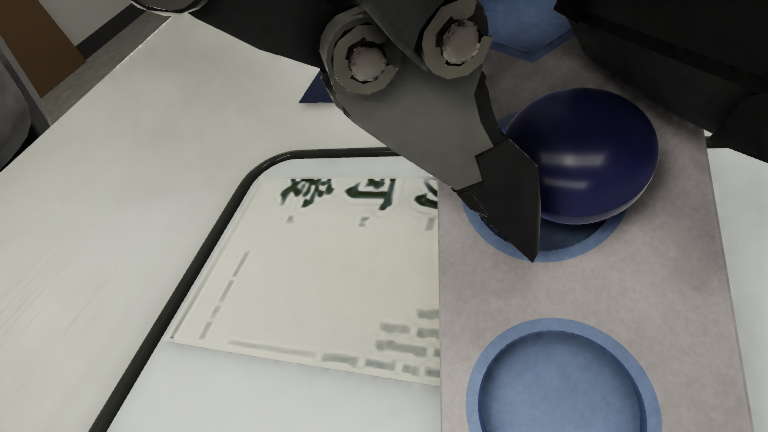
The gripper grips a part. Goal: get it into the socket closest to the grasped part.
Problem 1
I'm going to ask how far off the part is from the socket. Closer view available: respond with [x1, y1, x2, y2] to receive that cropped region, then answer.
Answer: [338, 0, 768, 430]
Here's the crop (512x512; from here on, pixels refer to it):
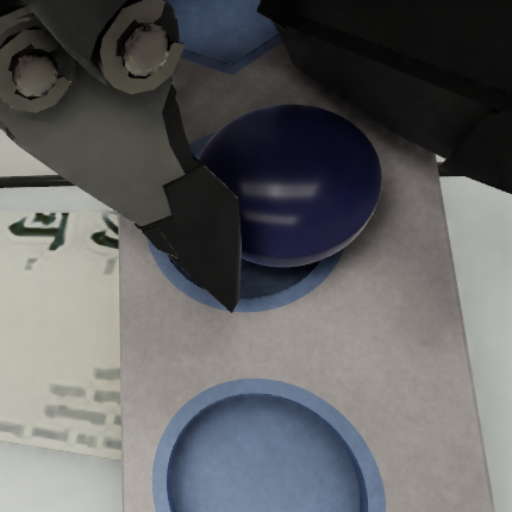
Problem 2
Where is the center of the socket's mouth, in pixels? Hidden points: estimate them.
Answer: (242, 216)
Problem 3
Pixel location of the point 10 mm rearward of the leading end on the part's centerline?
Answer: (283, 165)
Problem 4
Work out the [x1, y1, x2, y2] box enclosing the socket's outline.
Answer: [158, 139, 334, 298]
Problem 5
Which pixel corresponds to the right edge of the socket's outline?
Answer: (334, 224)
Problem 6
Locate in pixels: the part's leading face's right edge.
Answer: (372, 200)
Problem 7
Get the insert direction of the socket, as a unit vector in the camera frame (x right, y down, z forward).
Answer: [0.29, 0.25, 0.92]
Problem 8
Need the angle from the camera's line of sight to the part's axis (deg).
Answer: 28 deg
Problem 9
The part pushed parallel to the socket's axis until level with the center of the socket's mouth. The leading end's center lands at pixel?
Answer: (278, 205)
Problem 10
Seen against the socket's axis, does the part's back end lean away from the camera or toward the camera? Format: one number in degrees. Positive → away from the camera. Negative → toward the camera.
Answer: 8
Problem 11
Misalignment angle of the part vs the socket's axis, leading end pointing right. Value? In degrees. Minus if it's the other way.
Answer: 2
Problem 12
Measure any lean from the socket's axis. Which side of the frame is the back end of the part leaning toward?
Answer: Left
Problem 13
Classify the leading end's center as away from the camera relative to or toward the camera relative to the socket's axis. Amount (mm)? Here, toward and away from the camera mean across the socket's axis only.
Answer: Away, 2.7 mm
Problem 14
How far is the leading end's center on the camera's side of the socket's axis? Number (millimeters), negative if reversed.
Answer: -2.7
